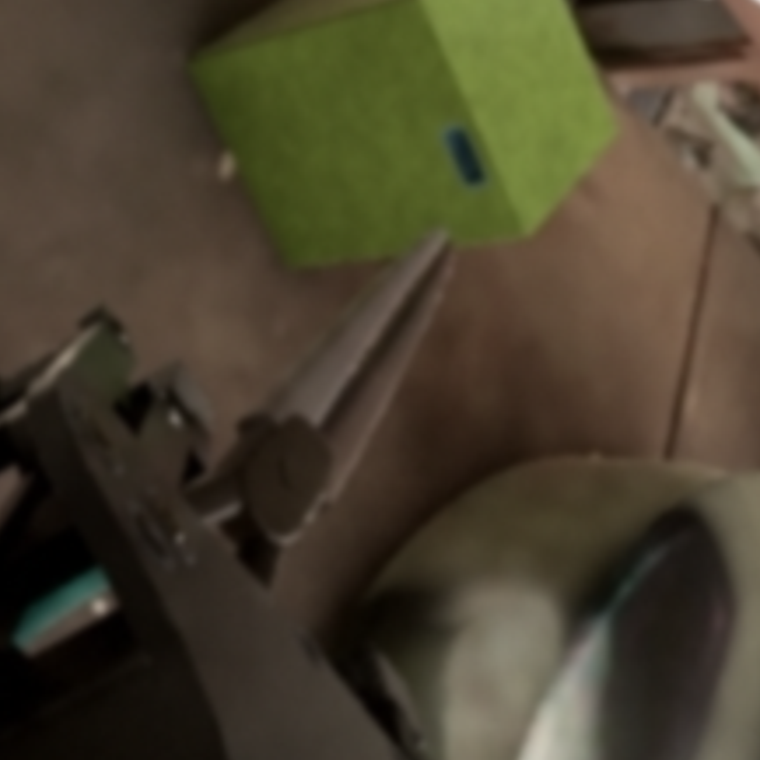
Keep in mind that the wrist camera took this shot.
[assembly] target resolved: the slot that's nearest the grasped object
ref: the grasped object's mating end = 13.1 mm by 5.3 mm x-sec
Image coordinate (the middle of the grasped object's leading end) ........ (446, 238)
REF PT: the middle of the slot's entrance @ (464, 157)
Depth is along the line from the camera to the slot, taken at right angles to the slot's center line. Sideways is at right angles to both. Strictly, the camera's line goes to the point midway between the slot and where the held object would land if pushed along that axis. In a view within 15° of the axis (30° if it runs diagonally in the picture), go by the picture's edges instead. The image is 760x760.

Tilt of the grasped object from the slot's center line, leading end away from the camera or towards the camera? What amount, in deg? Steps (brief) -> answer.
Leading end at (446, 238)
50 mm back along its center line: (358, 363)
If it were straight, that would be at (307, 380)
The difference has a component of 40.9 px towards the camera
At about 3.38 px/mm, that's 40.9 / 3.38 = 12.1 mm
Its tail end leans asin(12.1 / 50) = 14° that way, so its leading end points away from the camera
Final answer: Away, 14 deg
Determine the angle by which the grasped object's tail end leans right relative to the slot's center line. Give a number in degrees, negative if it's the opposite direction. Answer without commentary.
5
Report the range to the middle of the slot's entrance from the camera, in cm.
28.7 cm
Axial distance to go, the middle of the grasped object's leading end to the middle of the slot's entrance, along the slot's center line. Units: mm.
26.6 mm
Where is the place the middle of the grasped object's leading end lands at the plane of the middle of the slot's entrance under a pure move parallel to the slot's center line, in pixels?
(505, 175)
